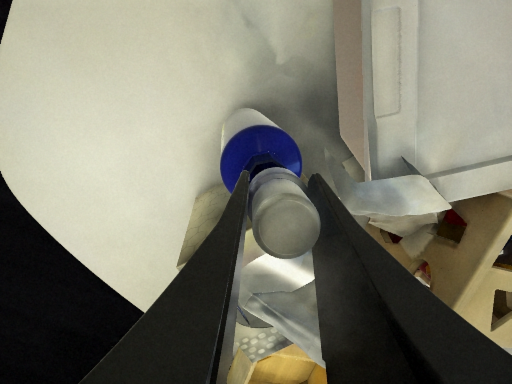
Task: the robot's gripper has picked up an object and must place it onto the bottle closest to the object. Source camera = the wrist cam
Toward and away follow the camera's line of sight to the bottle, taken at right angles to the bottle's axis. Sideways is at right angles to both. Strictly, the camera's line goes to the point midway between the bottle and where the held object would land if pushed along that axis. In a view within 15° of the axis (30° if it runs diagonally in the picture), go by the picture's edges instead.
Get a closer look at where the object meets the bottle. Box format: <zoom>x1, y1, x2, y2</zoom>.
<zoom>170, 80, 370, 280</zoom>
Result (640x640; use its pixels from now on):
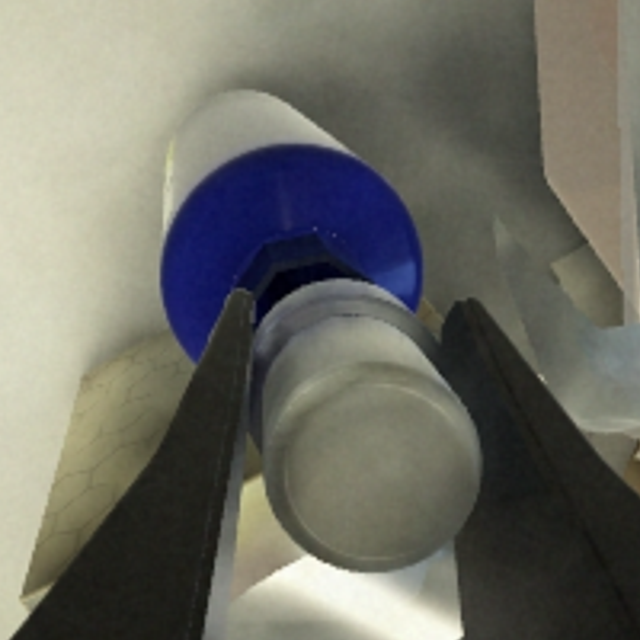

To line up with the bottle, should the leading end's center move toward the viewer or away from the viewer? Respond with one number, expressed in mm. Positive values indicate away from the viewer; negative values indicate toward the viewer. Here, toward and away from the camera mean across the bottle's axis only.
-5.3

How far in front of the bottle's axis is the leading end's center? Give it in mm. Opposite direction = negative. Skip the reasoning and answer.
-5.3

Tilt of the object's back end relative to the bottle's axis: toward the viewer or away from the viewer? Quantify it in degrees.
toward, 11°

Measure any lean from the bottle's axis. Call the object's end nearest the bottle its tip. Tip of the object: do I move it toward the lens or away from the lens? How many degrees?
Toward the lens, 11°
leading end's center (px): [339, 372]
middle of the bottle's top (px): [312, 323]
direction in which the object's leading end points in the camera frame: [-0.01, -0.20, 0.98]
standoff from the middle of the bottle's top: 10.5 mm
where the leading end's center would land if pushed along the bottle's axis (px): [328, 348]
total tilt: 11°
